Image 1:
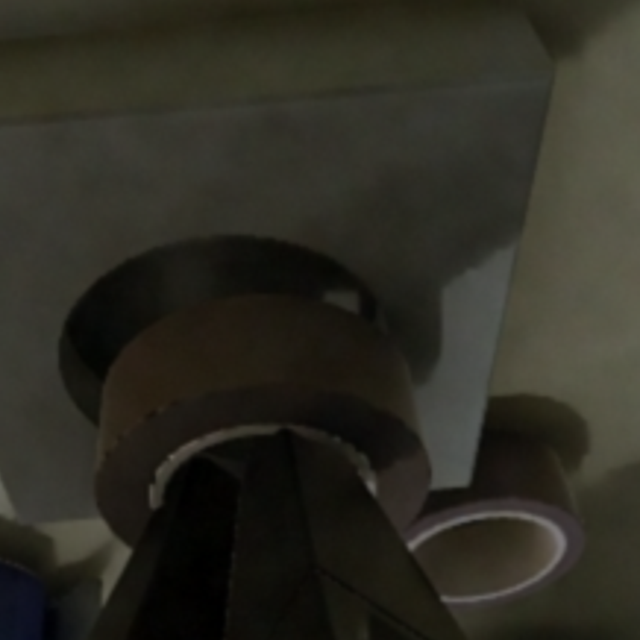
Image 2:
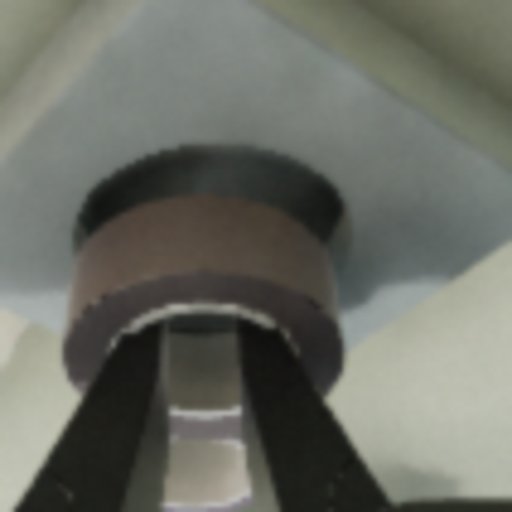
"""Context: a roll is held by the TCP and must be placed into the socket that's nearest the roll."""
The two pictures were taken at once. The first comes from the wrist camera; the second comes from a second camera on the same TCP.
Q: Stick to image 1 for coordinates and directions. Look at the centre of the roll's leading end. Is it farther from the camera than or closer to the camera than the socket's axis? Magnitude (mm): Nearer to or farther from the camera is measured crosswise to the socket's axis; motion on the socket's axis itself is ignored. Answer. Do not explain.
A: Farther, 7.2 mm
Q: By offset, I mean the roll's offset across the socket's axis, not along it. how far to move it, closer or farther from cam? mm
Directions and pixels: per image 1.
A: closer, 7.2 mm
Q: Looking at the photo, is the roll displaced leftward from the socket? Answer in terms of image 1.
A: No
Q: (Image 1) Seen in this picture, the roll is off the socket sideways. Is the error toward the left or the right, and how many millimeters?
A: Toward the right, 3.8 mm
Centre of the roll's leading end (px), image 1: (257, 405)
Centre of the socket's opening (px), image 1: (225, 363)
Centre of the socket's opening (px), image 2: (212, 246)
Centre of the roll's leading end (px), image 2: (202, 286)
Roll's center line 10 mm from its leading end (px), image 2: (203, 338)
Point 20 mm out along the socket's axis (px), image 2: (216, 355)
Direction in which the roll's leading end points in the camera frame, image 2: [0.02, -0.69, 0.73]
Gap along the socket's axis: 1.3 mm
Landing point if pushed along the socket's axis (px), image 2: (202, 280)
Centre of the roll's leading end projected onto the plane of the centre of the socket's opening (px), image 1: (256, 397)
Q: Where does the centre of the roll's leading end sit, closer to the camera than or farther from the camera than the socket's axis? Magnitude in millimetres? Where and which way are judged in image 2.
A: Farther, 7.9 mm
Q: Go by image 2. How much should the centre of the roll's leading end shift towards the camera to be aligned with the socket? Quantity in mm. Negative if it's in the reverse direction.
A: +7.9
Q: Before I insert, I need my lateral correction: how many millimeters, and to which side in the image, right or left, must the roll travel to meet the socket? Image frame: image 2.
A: 1.8 mm, right
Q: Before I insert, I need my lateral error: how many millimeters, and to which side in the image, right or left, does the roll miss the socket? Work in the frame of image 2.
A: 1.8 mm, left
